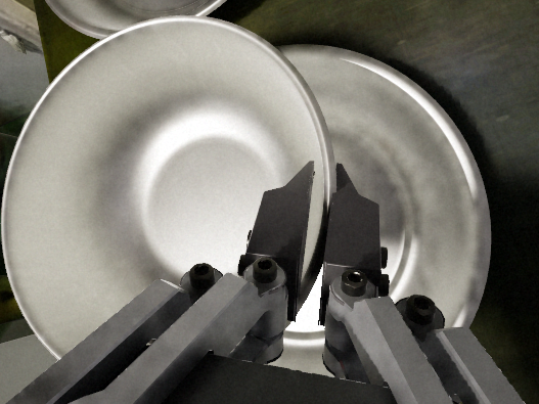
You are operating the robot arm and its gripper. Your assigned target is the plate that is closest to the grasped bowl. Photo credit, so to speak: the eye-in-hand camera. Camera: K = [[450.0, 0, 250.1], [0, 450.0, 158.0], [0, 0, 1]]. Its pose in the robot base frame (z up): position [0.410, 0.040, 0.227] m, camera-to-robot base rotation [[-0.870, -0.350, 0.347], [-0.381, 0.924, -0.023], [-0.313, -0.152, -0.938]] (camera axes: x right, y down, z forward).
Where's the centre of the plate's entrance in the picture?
[281, 222]
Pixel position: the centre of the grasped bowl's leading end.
[210, 205]
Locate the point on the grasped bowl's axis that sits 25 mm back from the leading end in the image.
[182, 198]
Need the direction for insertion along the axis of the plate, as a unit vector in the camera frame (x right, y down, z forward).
[0.31, 0.15, 0.94]
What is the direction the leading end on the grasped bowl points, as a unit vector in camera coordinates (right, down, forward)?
[0.34, 0.20, 0.92]
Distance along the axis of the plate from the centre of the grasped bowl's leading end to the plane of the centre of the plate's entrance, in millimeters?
Unclear when looking along the axis: about 10 to 32 mm. A side view would settle it.
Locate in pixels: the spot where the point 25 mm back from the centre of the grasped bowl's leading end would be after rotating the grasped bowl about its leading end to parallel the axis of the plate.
[184, 202]
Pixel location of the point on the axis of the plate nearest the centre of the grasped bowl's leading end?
[272, 221]
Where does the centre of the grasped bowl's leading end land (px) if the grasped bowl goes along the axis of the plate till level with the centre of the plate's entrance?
[222, 207]
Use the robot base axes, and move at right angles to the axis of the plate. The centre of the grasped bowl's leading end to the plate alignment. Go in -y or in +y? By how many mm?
5 mm -y
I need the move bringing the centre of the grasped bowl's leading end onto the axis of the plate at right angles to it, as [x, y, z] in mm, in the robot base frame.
[-28.4, -4.7, 0.0]
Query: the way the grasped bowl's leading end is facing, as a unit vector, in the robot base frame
[-0.05, 0.04, -1.00]
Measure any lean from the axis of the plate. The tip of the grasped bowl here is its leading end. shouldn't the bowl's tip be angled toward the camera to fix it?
no
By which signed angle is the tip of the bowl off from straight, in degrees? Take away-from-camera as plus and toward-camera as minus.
-2.0°
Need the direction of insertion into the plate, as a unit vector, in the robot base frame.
[0.00, 0.00, -1.00]
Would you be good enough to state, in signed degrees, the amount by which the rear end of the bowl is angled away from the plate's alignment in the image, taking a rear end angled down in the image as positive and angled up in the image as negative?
-2.8°
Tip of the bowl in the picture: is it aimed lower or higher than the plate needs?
lower
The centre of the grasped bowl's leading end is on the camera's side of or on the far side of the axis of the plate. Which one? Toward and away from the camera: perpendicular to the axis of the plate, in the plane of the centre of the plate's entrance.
Far side
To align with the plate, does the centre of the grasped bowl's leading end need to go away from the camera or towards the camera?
Towards
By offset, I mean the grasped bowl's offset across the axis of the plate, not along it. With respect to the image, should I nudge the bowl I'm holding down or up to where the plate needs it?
down
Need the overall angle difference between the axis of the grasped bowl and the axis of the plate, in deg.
3.5
